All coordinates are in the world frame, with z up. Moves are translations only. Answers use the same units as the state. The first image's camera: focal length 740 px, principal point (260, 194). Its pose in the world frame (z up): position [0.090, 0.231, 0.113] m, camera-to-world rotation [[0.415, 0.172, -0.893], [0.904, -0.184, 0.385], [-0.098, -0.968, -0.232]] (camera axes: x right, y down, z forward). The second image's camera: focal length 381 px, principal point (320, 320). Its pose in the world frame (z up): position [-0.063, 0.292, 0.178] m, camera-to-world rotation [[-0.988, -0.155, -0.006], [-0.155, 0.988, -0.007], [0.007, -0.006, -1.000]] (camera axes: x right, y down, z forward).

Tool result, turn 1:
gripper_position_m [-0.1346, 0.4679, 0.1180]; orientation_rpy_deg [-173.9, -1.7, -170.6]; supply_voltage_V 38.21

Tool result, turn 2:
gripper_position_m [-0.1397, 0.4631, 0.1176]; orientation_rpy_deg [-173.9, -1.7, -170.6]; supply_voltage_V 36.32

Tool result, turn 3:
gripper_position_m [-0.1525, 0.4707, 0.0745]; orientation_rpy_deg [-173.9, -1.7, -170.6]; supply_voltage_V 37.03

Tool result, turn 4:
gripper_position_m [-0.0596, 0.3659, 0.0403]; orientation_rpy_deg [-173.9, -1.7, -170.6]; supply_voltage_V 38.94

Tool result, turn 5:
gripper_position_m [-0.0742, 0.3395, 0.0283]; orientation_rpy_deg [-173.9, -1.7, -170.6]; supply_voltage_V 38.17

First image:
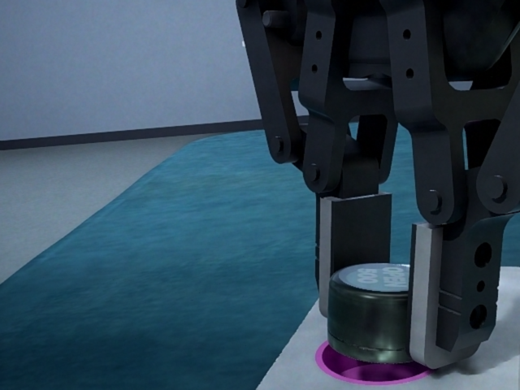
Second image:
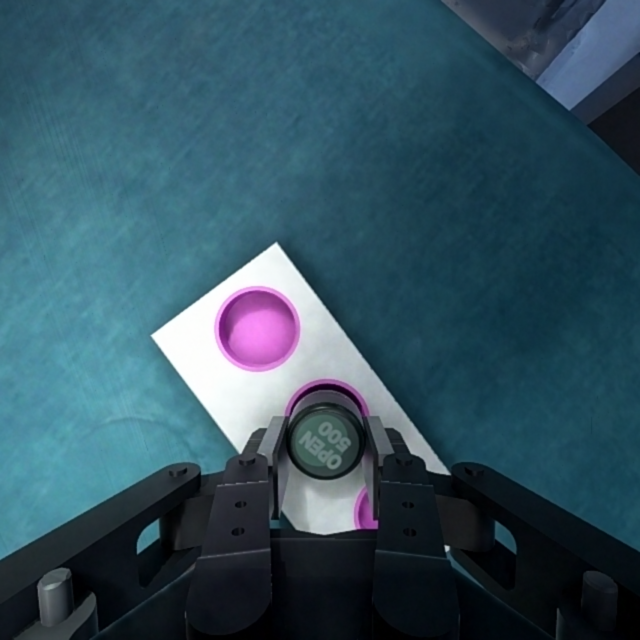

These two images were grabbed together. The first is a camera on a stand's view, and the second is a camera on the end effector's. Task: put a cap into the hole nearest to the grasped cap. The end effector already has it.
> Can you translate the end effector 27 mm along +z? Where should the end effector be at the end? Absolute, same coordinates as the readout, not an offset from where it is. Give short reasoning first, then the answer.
Now at [-0.0742, 0.3395, 0.0283]
Move by [0.0000, 0.0000, 0.0270]
x: -0.0742 + 0.0000 = -0.0742
y: 0.3395 + 0.0000 = 0.3395
z: 0.0283 + 0.0270 = 0.0553
Final answer: [-0.0742, 0.3395, 0.0553]
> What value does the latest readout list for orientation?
[-173.9, -1.7, -170.6]
